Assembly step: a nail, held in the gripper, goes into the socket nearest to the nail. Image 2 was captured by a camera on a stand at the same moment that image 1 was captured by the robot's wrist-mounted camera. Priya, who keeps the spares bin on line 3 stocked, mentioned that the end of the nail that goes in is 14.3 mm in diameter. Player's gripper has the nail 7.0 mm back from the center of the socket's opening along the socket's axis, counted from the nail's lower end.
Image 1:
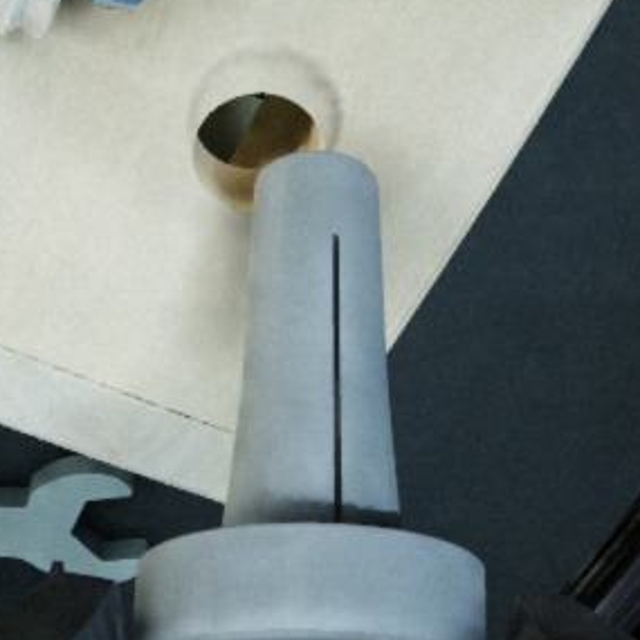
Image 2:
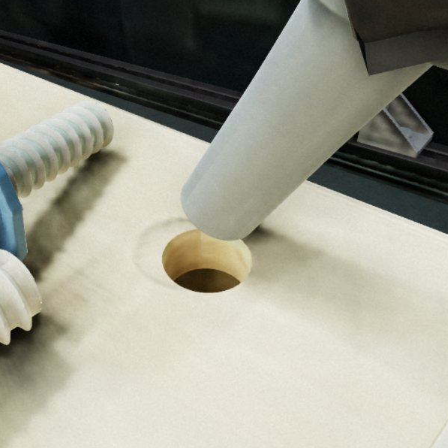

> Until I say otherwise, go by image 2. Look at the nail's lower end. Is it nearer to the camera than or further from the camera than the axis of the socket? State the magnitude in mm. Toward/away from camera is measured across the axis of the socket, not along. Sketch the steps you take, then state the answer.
Image 2: leading end at (217, 207), socket at (205, 258)
Image 1: leading end at (316, 186), socket at (258, 153)
Let g be the gap along the axis, d the offset away from image 2's camera, and s the offset to the right in image 2
s ≈ 2.1 mm
In image 2 it looks 9.0 mm out along the axis: 0.67 g + 0.74 d - 0.01 s = 9.0
In image 1 it looks 6.1 mm across the axis (right is positive): 1.0 d + 0.07 s = 6.1
Solving: g = 6.9 mm, d = 6.0 mm
Answer: further, 6.0 mm
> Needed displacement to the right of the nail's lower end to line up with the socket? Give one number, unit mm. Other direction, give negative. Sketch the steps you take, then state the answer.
Leading end at (217, 207), socket at (205, 258)
Gap along the axis ≈ 7.0 mm
Pushed straight in, it lands at (217, 234)
Its miss has a component of 11.9 px to the right
Scale that way ≈ 5.75 px/mm
Offset = 11.9 / 5.75 = 2.1 mm
Answer: -2.1
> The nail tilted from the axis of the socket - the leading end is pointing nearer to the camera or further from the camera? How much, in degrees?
further, 11°
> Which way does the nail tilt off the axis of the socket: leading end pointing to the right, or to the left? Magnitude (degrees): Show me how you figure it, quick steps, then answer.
Leading end at (217, 207)
30 mm back along its center line: (321, 81)
If it were straight, that would be at (216, 50)
The difference has a component of 104.0 px to the right
At about 8.03 px/mm, that's 104.0 / 8.03 = 13.0 mm
Its tail end leans asin(13.0 / 30) = 26° that way, so its leading end points to the left
Answer: left, 26°
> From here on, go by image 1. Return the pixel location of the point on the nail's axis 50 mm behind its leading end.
(309, 625)
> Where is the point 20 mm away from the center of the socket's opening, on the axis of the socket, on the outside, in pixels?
(268, 238)
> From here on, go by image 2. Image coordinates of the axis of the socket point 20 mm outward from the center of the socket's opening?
(203, 171)
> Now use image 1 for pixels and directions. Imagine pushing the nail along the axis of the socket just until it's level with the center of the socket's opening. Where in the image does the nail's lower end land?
(310, 159)
